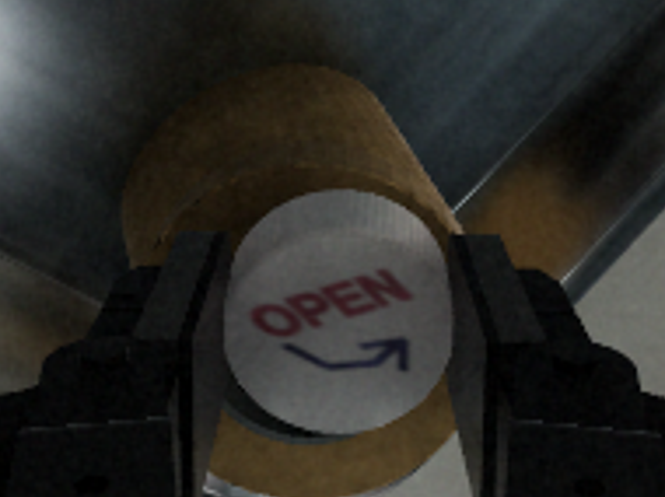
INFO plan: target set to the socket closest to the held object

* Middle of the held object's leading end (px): (338,290)
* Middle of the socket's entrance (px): (309,338)
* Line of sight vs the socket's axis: 25°
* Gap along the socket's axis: 1.3 cm
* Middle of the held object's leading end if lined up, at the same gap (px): (307,376)
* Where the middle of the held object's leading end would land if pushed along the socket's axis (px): (337,258)
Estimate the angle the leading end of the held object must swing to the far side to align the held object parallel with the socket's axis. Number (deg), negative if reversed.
5
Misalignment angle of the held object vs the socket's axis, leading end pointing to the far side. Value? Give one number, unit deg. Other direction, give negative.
-5
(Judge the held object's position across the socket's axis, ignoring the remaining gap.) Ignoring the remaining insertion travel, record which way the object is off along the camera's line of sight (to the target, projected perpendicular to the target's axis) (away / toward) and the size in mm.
Toward, 13 mm
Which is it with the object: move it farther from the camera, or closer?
Move it farther from the camera, 13 mm.
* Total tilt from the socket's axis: 5°
